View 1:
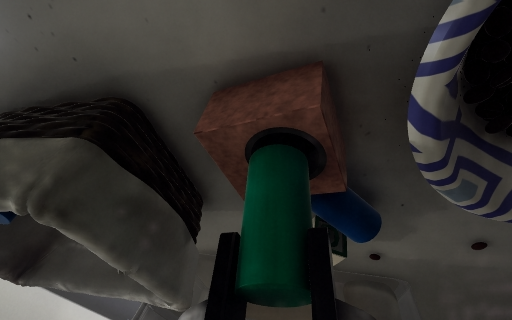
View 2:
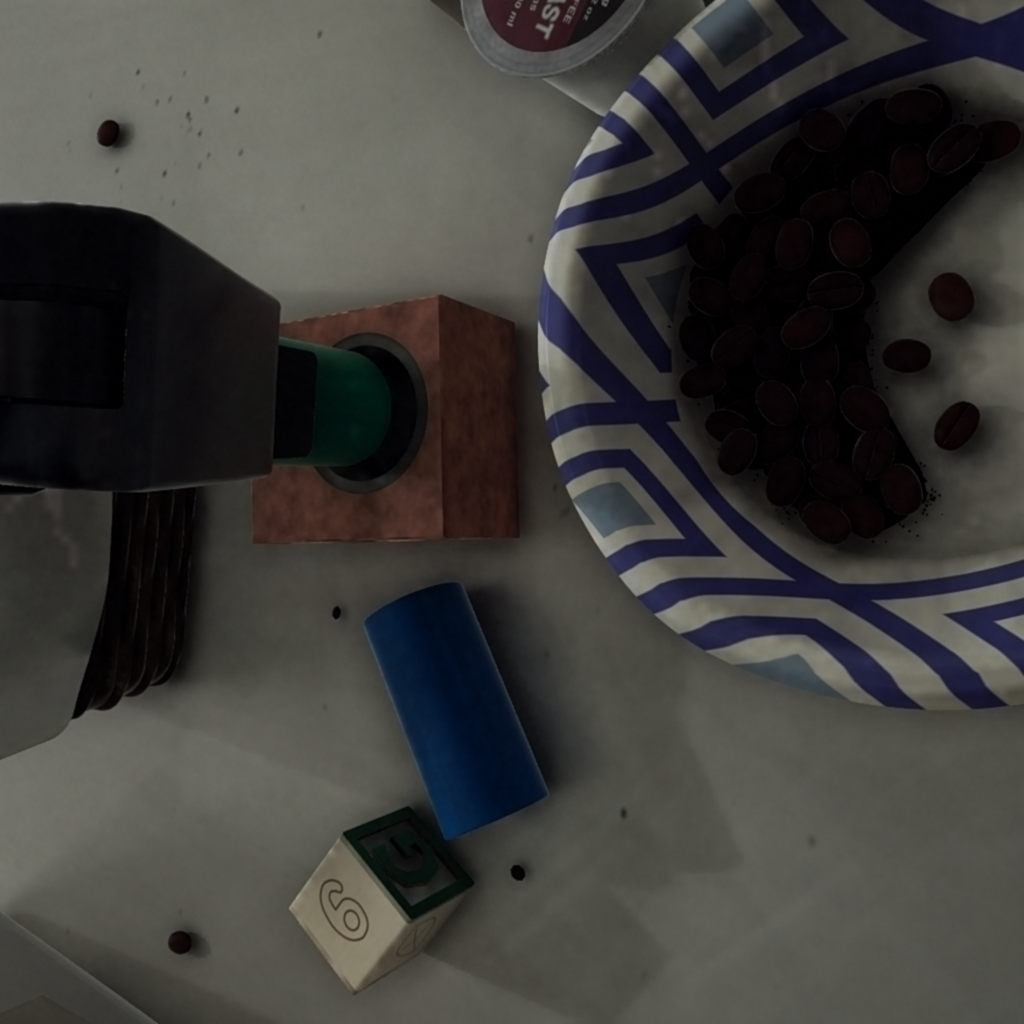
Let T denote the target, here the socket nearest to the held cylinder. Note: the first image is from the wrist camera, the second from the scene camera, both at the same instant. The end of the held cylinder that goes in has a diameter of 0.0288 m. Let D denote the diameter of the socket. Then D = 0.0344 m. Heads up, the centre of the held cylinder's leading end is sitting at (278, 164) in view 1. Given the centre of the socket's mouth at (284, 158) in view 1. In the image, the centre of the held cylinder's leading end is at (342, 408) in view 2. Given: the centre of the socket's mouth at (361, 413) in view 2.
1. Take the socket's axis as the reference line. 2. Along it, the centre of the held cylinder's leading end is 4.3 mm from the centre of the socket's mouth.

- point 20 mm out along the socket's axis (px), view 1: (279, 190)
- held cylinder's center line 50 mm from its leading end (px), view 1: (275, 267)
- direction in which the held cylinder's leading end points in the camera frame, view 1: [0.07, -0.75, 0.66]
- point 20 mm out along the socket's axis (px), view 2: (307, 404)
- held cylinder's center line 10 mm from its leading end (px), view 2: (319, 406)
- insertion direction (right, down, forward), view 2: [0.50, 0.02, 0.87]
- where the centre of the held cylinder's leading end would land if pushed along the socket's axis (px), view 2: (353, 410)
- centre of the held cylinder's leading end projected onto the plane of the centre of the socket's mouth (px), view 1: (279, 158)

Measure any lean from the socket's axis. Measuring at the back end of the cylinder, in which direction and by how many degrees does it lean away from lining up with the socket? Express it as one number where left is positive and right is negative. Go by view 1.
-7°

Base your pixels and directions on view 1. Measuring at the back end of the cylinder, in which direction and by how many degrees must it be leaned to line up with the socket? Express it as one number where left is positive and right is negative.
+7°
